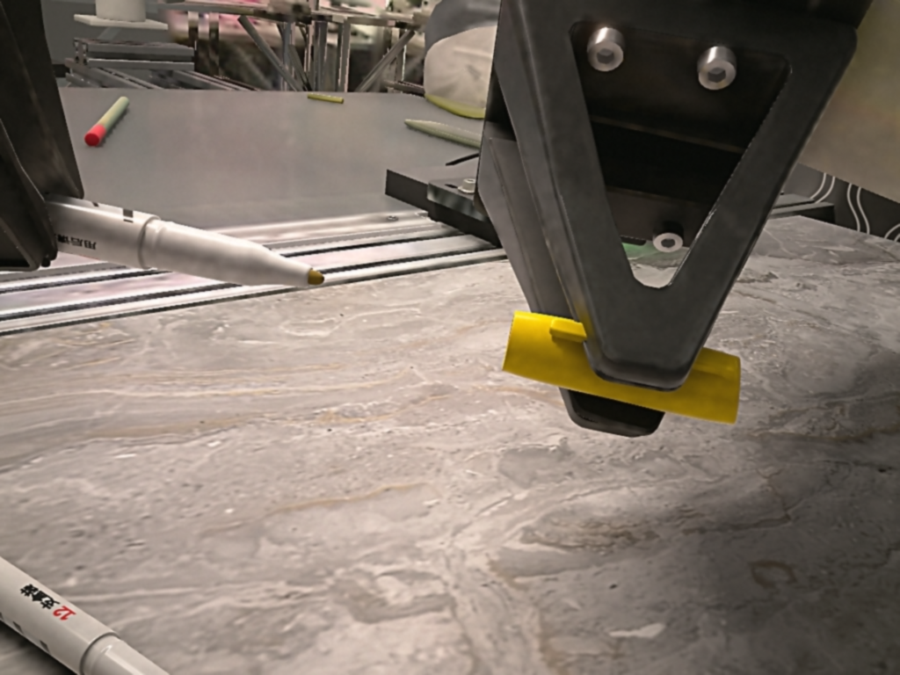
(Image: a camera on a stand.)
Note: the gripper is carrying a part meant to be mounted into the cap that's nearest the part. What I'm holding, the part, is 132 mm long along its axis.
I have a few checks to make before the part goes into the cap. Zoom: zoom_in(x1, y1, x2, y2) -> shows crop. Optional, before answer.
zoom_in(110, 0, 670, 560)
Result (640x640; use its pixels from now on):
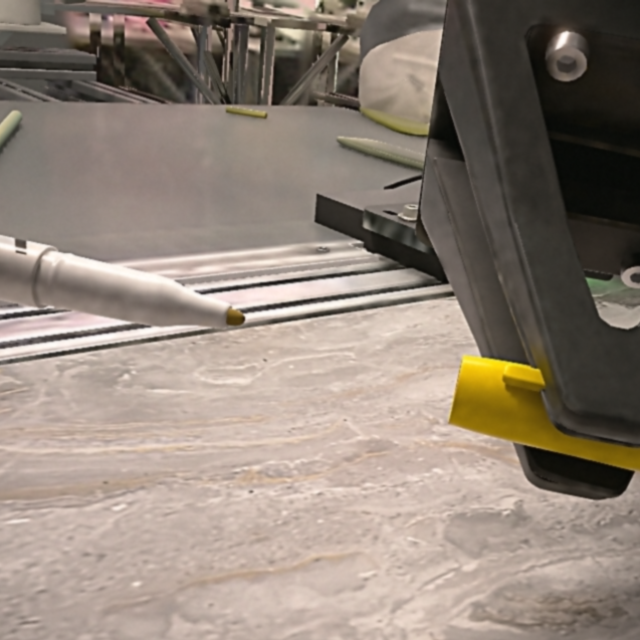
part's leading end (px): [245, 320]
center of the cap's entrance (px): [455, 389]
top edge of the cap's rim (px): [462, 358]
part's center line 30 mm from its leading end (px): [61, 280]
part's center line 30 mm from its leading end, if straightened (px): [60, 280]
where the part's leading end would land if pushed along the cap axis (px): [460, 367]
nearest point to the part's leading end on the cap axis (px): [241, 342]
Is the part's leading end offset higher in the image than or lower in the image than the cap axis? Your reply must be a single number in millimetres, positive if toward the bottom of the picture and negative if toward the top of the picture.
-4
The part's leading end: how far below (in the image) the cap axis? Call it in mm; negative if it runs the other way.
-4
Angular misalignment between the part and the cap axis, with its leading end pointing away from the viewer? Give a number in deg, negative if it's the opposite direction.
-1
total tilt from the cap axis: 1 deg
